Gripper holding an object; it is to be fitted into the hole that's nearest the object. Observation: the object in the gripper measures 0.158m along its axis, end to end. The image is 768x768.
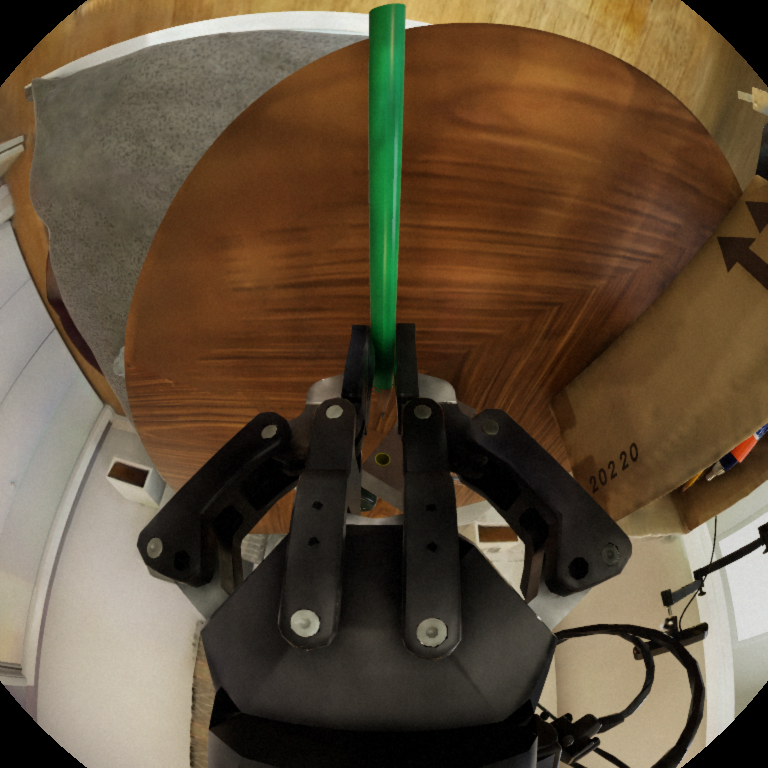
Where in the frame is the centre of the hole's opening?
(382, 459)

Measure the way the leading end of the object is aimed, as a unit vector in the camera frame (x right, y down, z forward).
[-0.01, 0.68, 0.73]

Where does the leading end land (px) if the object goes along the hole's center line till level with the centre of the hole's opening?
(382, 453)

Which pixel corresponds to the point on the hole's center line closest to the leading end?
(382, 424)

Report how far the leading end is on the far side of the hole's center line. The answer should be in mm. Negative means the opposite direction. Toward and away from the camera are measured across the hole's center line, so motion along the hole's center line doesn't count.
4

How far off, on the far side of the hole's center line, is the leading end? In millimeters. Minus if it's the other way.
4
